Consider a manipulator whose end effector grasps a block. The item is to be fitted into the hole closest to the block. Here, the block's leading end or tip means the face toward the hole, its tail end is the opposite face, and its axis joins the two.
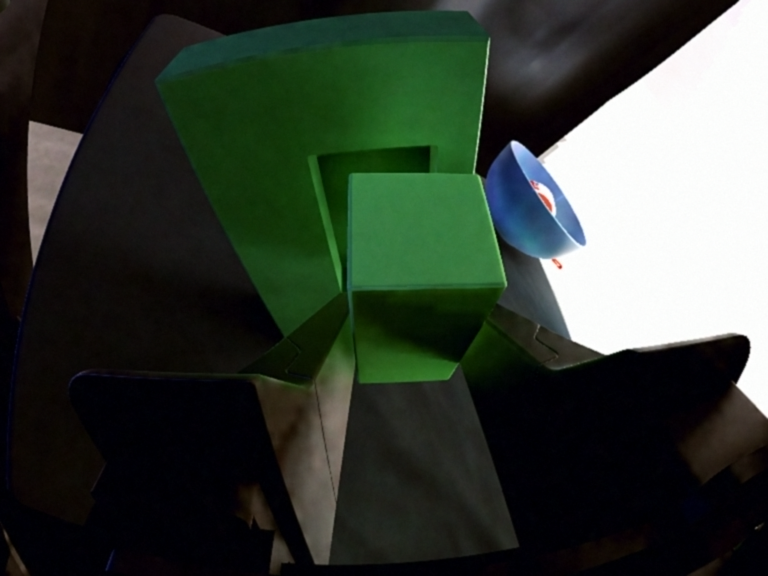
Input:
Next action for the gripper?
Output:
Swing the block's tail end 5 deg closer to the camera, pivoting on its leading end. Turn it 5 deg counterclockwise, as seen from its tail end. Shift the block 6.9 mm left and 9.1 mm farther from the camera. Then slide it straight in.
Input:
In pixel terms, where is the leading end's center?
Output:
[405, 250]
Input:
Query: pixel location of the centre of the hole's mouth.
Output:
[380, 233]
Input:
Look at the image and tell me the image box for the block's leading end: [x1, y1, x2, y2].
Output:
[348, 171, 479, 302]
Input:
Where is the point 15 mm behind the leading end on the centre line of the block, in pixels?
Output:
[409, 299]
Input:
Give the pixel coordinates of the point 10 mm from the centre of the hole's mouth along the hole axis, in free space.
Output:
[381, 257]
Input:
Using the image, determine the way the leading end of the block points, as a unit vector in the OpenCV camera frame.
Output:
[-0.04, -0.87, 0.49]
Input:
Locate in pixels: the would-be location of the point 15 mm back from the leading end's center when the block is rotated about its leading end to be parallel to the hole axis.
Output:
[410, 296]
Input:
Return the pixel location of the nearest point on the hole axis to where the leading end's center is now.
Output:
[382, 272]
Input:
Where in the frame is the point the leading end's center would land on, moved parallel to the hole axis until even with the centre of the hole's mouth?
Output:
[400, 211]
